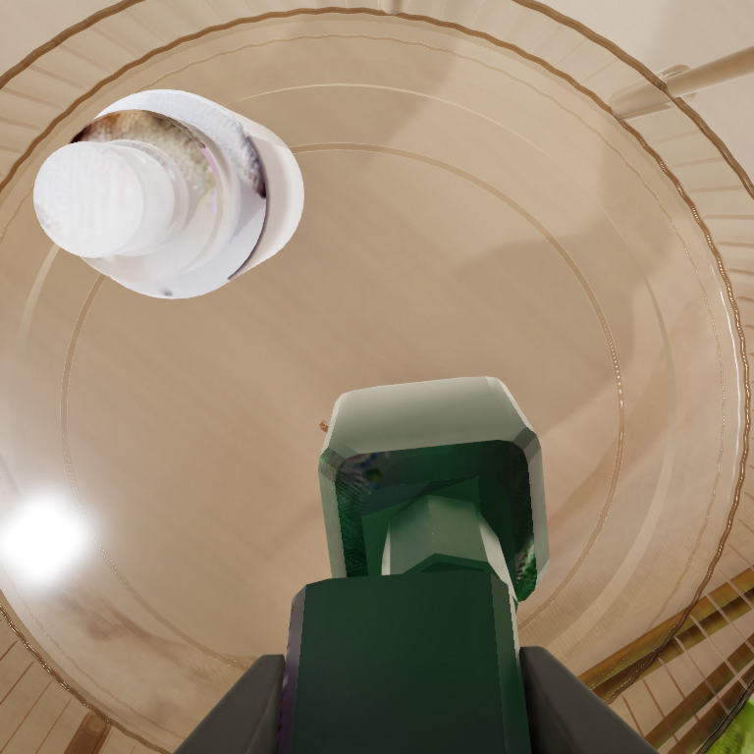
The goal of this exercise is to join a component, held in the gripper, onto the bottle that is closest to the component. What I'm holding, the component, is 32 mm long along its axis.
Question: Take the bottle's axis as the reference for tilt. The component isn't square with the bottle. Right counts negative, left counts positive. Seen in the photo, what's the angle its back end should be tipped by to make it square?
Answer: -2.0°

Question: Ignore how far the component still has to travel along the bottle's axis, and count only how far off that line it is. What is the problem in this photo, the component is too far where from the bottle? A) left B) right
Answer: A

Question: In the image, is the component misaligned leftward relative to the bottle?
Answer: Yes

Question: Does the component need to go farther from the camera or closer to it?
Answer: Farther from the camera, by 9.3 mm.

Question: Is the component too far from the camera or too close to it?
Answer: Too close to the camera, by 9.3 mm.

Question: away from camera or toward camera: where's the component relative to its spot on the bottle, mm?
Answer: toward camera, 9.3 mm

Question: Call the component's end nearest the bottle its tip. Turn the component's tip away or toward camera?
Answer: away

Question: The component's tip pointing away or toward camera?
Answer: toward

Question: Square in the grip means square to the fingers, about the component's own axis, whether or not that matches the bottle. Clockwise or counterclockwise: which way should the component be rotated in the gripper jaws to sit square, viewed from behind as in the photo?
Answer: Clockwise

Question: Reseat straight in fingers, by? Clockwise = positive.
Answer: +3.9°
